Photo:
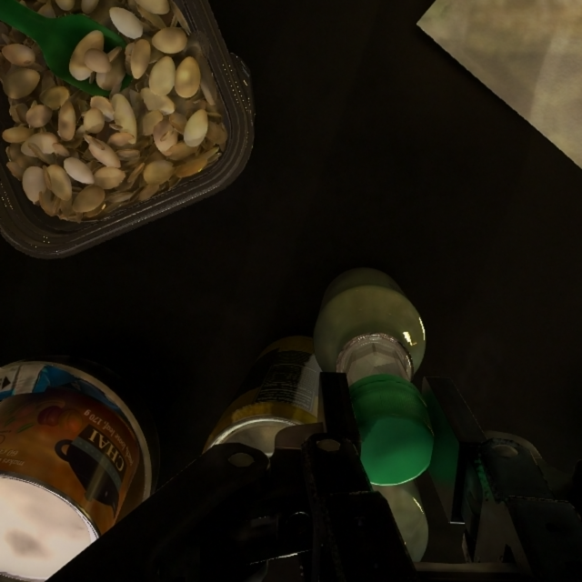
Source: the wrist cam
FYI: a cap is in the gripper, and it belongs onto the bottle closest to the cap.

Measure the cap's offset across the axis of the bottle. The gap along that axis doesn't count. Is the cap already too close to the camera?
No
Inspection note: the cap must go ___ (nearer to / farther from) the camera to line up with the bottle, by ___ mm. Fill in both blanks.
Nearer to, 2.3 mm
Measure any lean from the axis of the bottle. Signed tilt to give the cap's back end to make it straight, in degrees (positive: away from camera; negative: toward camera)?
-19.4°
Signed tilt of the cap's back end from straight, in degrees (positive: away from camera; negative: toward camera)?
+19.4°
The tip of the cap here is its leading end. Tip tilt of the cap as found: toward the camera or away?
As found, the tip is tilted 19.4° toward the camera.
